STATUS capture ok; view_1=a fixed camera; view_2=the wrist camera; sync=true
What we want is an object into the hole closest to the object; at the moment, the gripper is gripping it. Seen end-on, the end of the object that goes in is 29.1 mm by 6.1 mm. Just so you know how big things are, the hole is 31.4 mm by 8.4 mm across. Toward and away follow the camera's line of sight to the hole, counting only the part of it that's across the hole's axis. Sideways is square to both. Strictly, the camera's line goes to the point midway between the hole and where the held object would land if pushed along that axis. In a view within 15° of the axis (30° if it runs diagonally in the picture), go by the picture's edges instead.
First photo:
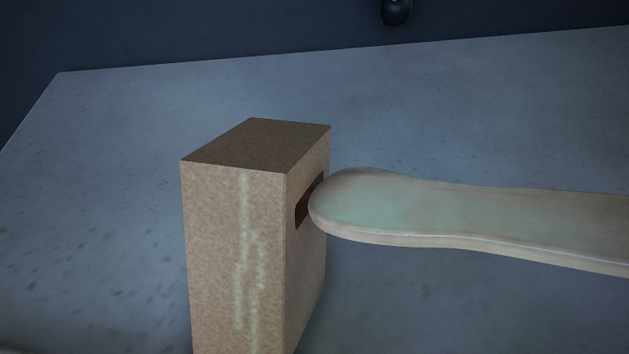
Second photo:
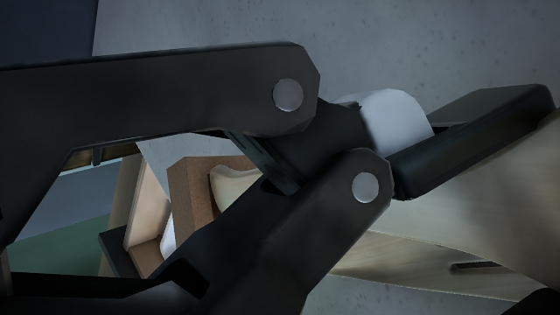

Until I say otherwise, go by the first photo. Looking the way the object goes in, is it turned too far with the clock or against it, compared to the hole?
Against it
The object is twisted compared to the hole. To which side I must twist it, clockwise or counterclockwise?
Clockwise
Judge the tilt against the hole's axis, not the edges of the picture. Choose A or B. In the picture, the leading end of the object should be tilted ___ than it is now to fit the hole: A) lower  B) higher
B
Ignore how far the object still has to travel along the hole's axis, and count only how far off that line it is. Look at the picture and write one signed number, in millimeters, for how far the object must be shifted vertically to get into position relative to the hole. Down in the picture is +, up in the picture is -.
+1.2 mm
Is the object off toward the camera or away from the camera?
away from the camera
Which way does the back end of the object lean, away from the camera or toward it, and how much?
Toward the camera, 16 degrees.
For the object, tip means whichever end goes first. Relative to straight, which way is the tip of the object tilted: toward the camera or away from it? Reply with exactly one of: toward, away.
away
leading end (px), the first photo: (316, 194)
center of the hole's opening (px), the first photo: (310, 197)
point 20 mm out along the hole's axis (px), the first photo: (378, 206)
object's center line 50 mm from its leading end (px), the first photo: (490, 211)
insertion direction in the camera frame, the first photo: [-0.96, -0.12, 0.24]
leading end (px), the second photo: (216, 191)
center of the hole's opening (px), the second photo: (216, 196)
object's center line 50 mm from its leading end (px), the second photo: (250, 194)
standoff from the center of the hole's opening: 1.0 mm
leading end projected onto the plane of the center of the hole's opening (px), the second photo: (216, 191)
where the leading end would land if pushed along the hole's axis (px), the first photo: (313, 193)
